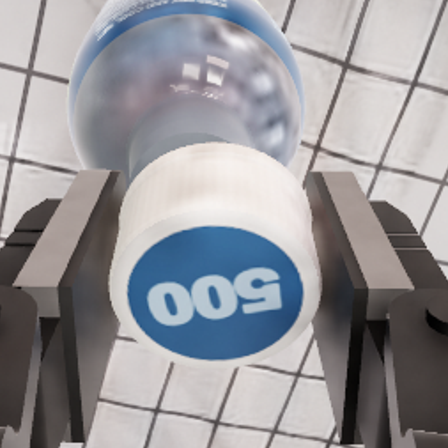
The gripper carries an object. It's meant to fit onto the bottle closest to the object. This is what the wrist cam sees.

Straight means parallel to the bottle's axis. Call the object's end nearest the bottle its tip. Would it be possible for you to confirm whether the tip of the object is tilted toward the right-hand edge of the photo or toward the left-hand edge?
It is tilted toward the right-hand edge.

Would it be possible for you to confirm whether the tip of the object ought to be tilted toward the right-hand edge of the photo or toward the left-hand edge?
It ought to be tilted toward the left-hand edge.

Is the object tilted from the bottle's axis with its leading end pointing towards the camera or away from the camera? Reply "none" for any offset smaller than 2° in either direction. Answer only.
towards

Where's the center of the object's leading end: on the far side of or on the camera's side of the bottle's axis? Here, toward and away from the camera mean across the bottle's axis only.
camera's side

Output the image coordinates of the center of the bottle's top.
[193, 193]

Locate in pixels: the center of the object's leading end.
[215, 225]

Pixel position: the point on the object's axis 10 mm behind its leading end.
[215, 264]

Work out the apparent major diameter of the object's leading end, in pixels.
191

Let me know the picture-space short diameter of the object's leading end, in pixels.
155

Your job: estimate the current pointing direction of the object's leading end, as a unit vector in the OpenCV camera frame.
[0.01, -0.47, 0.88]

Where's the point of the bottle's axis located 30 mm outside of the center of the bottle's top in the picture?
[199, 281]

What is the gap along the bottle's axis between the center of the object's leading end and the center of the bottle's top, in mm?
18

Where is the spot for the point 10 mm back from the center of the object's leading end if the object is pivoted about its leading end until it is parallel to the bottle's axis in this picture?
[219, 257]

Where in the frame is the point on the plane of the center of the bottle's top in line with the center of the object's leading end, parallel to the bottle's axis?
[209, 178]

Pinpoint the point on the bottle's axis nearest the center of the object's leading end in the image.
[196, 241]
